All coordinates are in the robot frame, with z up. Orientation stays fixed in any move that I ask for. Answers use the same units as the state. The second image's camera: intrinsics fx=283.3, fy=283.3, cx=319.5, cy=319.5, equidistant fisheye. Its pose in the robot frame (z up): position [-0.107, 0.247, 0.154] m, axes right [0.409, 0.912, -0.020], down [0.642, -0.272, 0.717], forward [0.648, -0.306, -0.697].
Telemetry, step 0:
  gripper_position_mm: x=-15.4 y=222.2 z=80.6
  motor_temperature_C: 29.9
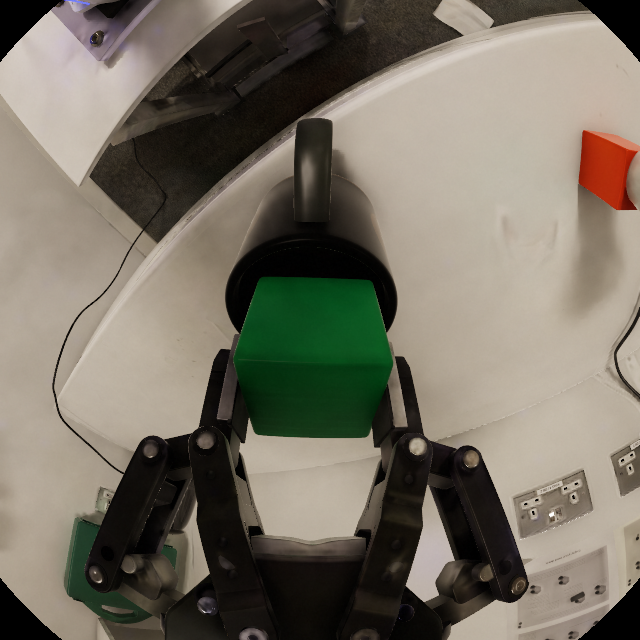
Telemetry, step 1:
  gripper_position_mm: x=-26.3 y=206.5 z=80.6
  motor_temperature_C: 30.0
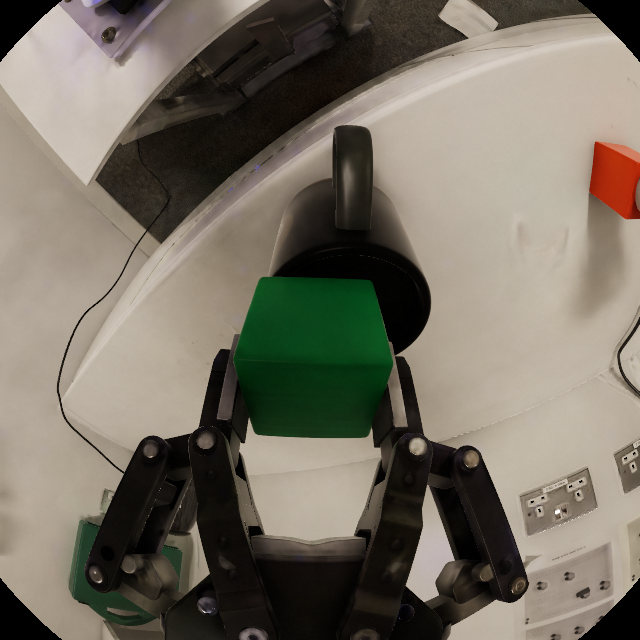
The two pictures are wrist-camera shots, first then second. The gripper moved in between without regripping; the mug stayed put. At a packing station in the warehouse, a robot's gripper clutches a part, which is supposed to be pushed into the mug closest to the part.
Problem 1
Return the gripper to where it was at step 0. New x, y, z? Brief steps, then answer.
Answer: Now at x=-26.3 y=206.5 z=80.6
Move by x=10.9 y=15.7 z=0.0
x: -26.3 + 10.9 = -15.4
y: 206.5 + 15.7 = 222.2
z: 80.6 + 0.0 = 80.6
Final answer: x=-15.4 y=222.2 z=80.6
